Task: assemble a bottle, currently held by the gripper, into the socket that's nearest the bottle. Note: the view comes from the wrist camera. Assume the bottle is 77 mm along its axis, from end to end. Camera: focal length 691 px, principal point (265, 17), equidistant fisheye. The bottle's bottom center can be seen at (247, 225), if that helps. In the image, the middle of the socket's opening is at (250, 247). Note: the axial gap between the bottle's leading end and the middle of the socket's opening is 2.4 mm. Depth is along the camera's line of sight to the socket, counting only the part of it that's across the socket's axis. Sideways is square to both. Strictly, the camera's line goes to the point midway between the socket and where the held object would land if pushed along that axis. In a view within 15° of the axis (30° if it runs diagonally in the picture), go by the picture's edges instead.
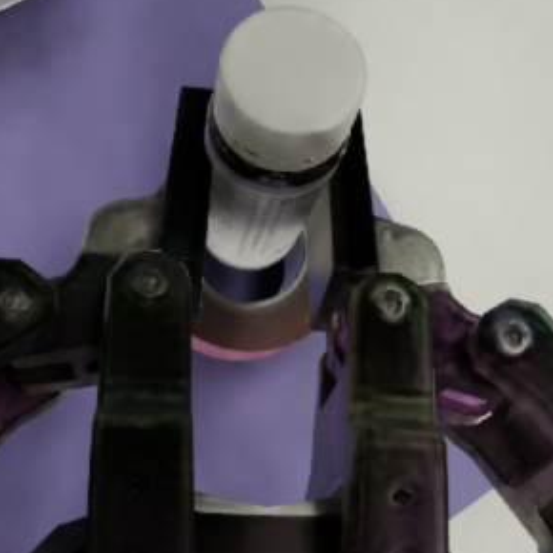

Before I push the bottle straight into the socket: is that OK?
Not yet. Tilt the bottle's top 4° to the right, pivoting on its bottom. Shift the bottle 3.4 mm to the right and 3.7 mm nearer to the camera. Then guide it straight in.
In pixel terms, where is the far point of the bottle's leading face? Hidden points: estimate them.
(270, 186)
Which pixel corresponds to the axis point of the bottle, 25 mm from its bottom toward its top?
(257, 190)
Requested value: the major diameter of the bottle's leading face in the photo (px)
97 px
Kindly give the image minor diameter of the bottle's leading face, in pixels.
91 px
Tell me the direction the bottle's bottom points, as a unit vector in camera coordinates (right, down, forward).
[-0.11, 0.56, 0.82]
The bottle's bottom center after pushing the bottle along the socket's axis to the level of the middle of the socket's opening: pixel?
(245, 228)
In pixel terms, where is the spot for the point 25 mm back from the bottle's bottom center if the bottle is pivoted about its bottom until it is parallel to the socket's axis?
(264, 194)
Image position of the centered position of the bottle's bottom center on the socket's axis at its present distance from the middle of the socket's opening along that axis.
(252, 245)
